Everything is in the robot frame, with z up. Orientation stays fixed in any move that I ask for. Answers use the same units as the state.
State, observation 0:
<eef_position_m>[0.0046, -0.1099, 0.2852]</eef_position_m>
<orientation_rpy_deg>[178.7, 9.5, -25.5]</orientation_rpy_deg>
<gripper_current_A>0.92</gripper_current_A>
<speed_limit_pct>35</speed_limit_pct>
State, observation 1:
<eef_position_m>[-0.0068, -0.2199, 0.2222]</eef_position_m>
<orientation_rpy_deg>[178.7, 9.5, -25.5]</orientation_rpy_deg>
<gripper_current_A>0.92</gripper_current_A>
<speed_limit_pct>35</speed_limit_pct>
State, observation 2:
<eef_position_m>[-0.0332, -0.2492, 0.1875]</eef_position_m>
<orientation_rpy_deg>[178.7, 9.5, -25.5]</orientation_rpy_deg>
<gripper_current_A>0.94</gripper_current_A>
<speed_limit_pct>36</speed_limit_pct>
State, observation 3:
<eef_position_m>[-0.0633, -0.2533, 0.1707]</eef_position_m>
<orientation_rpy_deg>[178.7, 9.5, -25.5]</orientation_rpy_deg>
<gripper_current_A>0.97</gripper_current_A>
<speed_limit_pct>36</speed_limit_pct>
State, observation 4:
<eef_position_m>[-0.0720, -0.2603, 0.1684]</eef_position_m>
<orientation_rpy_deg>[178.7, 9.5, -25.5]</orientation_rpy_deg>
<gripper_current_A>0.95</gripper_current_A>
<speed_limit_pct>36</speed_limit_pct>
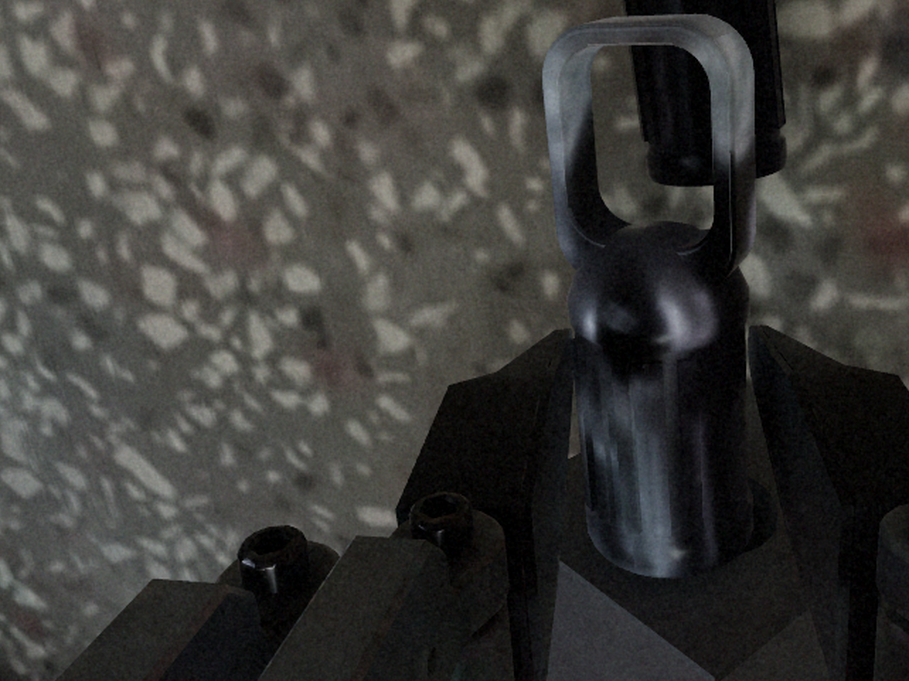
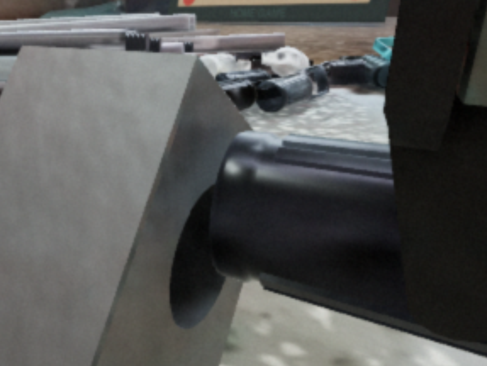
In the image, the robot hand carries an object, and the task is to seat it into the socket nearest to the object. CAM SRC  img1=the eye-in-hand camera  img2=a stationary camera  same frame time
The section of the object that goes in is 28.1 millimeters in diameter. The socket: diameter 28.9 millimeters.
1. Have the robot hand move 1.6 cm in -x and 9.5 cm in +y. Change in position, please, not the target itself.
[-0.0160, 0.0950, 0.0000]
